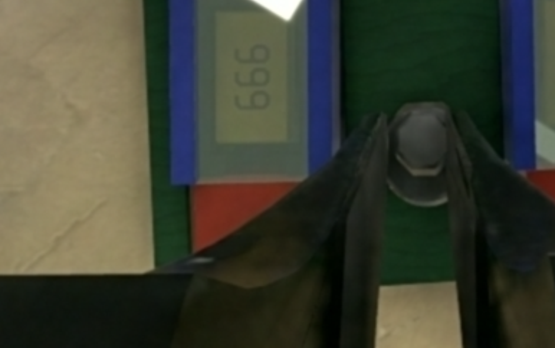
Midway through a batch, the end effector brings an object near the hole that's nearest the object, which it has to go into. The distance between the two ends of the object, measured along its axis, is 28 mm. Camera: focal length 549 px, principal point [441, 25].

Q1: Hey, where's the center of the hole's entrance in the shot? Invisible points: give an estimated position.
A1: [425, 148]

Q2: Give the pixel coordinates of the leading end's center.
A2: [426, 160]

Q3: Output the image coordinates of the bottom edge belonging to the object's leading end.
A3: [426, 206]

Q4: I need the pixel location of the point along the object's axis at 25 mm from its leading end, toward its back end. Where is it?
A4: [423, 142]

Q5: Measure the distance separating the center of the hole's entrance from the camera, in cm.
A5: 18.1 cm

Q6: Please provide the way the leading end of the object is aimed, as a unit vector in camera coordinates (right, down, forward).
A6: [0.01, 0.40, 0.91]

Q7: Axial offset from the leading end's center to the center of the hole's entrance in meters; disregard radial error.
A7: Hard to tell from nearly end-on: roughly 0.0000 to 0.0180 m. A side view would settle it.

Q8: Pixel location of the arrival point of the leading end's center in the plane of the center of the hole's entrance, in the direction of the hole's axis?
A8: [424, 148]

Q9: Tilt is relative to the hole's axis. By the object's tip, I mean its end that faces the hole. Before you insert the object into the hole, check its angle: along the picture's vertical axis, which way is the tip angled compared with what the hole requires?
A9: Down

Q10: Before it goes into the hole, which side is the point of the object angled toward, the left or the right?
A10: It's angled toward the right.

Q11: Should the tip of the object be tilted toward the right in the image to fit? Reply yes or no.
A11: no
